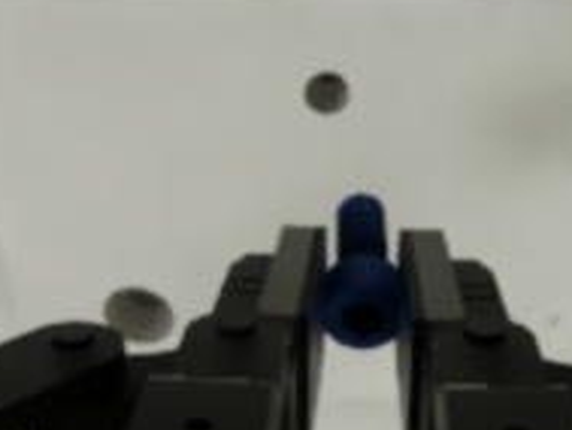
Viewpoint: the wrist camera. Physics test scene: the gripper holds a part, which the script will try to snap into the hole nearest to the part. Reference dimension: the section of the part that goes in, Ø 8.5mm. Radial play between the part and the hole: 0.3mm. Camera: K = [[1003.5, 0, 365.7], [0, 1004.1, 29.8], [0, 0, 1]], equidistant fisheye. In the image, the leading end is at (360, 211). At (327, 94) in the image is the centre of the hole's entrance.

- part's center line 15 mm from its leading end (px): (362, 264)
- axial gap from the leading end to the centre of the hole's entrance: 32 mm
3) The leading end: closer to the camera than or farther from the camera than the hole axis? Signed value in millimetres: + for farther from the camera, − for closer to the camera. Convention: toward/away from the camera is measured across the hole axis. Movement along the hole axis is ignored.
+6
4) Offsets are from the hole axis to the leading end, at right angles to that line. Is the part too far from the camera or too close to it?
Too far from the camera, by 6 mm.
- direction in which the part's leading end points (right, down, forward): [-0.02, -0.40, 0.91]
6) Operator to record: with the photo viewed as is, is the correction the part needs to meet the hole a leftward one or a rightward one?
Leftward
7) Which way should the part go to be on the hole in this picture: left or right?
left
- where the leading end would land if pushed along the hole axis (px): (360, 122)
